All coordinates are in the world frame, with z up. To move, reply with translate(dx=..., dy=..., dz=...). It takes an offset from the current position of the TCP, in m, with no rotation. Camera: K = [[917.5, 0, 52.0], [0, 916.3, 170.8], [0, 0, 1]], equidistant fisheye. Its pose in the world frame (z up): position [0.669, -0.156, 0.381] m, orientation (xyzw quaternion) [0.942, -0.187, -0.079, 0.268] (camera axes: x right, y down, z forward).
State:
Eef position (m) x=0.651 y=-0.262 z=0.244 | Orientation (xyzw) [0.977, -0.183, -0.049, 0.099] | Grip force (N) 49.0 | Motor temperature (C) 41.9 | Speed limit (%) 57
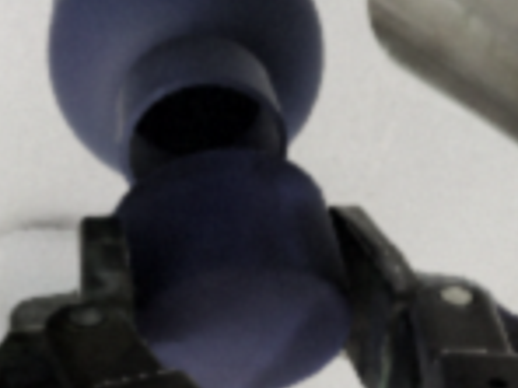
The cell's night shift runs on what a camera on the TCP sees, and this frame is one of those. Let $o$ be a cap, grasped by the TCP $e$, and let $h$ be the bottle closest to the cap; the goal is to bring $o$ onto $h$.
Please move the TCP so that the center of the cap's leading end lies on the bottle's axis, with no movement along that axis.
translate(dx=0.000, dy=0.002, dz=0.000)
